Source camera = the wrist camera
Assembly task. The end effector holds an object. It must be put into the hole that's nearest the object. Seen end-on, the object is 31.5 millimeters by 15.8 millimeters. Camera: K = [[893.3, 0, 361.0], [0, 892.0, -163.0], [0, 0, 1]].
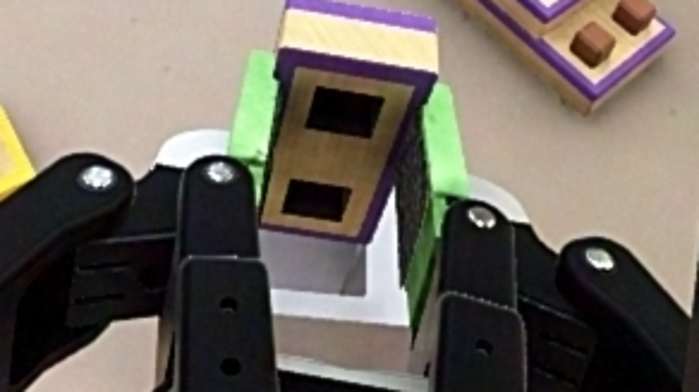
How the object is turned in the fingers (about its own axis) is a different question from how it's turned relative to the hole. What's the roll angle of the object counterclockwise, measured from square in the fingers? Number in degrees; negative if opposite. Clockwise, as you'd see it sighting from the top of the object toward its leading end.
1
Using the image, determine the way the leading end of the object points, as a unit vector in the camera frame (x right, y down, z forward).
[-0.21, 0.79, 0.58]
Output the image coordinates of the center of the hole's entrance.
(304, 257)
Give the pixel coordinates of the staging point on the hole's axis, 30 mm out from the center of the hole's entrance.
(323, 196)
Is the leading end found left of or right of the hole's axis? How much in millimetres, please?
left, 3.1 mm
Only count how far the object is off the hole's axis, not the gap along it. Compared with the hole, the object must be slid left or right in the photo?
Right
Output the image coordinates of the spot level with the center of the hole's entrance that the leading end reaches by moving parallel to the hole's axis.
(284, 283)
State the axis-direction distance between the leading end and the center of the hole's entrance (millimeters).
37.0 mm
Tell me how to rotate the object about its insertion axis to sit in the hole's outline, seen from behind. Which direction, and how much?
Counterclockwise, 3 degrees
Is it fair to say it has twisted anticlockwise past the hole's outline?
No
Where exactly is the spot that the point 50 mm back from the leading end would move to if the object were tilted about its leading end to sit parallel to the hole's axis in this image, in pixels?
(346, 76)
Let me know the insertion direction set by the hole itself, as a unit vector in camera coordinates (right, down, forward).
[-0.20, 0.79, 0.59]
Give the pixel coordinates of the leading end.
(307, 207)
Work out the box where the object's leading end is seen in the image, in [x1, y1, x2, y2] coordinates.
[237, 168, 372, 248]
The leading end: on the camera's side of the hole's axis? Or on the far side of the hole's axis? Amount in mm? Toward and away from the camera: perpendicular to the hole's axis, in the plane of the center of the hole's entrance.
camera's side, 8.5 mm
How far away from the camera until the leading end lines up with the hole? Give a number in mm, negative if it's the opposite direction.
8.5
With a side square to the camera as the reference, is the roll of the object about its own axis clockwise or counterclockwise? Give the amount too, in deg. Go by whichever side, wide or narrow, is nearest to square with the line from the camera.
counterclockwise, 11 degrees
